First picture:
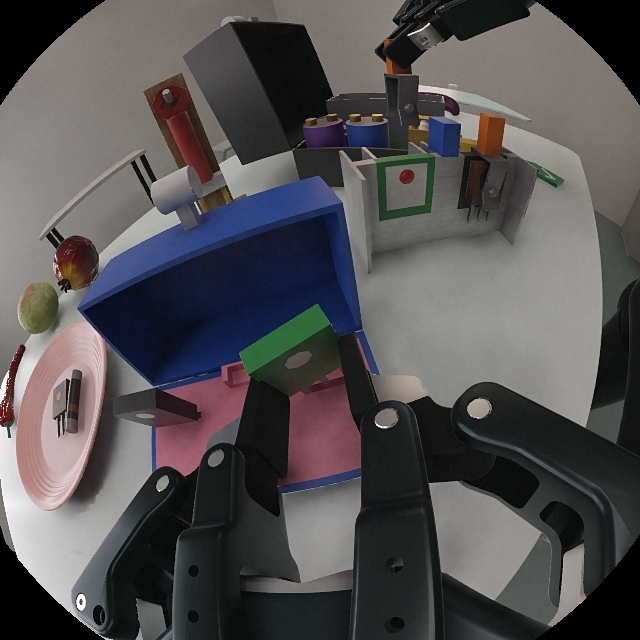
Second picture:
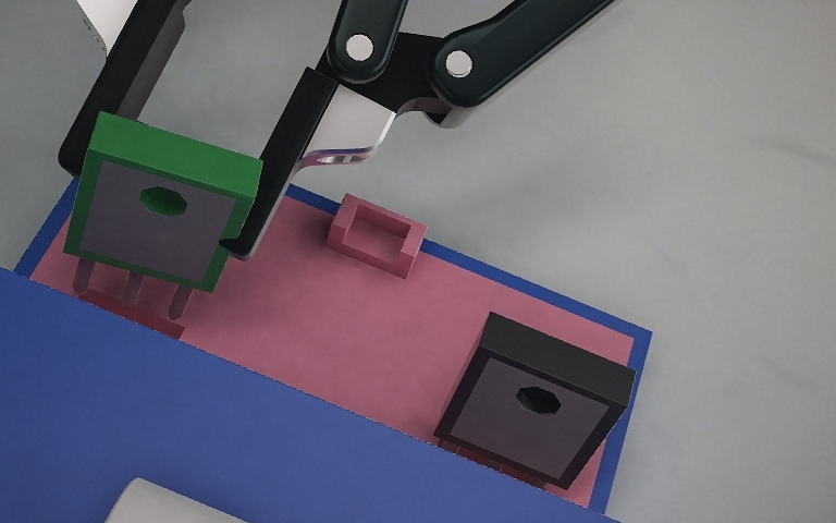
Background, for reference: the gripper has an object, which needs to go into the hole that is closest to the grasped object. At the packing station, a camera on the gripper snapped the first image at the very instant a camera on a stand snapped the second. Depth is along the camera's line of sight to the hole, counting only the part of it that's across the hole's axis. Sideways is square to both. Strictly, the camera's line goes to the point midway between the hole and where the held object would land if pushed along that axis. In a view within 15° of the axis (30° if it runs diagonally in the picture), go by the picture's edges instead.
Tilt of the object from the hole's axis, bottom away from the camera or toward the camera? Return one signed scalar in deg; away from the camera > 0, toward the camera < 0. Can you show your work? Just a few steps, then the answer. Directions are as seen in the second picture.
If it were straight, the object would be seen about 29° from end-on
It's seen about 31° from end-on
Its rear end leans 31 - 29 = 2° away from the camera, so its bottom points toward the camera
Answer: -2
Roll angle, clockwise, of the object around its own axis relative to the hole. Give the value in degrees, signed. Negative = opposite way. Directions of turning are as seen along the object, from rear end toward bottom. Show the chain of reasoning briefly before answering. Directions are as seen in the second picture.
Across its bottom, its midline runs from (74, 292) to (176, 319)
Matched to the hole, that would run from (79, 282) to (172, 328)
So it's rolled about 13° counterclockwise
Answer: -13
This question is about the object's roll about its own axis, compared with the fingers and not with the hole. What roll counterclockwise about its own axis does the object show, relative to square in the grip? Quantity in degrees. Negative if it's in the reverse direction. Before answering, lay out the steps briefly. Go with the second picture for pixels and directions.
Across its bottom, its midline runs from (74, 292) to (176, 319)
Square in the fingers, that would run from (79, 282) to (172, 329)
So it's rolled about 14° counterclockwise
Answer: 14
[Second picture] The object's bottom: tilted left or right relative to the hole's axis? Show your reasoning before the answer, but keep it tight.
Bottom at (126, 305)
50 mm back along its center line: (173, 167)
If it were straight, that would be at (128, 167)
The difference has a component of 45.4 px right
At about 5.75 px/mm, that's 45.4 / 5.75 = 7.9 mm
Its rear end leans asin(7.9 / 50) = 9° that way, so its bottom points left
Answer: left
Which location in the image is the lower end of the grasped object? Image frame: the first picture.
(327, 382)
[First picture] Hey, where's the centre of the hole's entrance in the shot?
(327, 384)
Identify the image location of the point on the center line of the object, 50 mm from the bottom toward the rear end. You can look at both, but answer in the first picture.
(287, 343)
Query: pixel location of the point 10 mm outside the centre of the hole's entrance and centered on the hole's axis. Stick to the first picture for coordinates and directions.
(324, 376)
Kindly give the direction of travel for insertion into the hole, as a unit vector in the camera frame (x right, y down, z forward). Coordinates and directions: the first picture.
[0.17, 0.56, 0.81]
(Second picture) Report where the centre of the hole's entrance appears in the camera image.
(127, 312)
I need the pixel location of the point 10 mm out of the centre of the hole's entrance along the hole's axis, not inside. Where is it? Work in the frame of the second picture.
(127, 289)
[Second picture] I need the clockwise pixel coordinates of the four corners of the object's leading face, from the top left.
(75, 288), (177, 315), (175, 322), (73, 295)
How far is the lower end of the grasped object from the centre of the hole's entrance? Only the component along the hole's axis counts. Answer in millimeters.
2.8 mm
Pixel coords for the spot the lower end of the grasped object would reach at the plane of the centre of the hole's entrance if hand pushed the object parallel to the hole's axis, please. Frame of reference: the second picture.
(125, 312)
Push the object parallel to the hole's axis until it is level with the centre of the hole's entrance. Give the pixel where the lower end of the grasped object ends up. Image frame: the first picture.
(328, 384)
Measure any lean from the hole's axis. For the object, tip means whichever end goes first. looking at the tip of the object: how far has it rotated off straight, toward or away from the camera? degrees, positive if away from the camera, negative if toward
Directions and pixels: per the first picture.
+4°
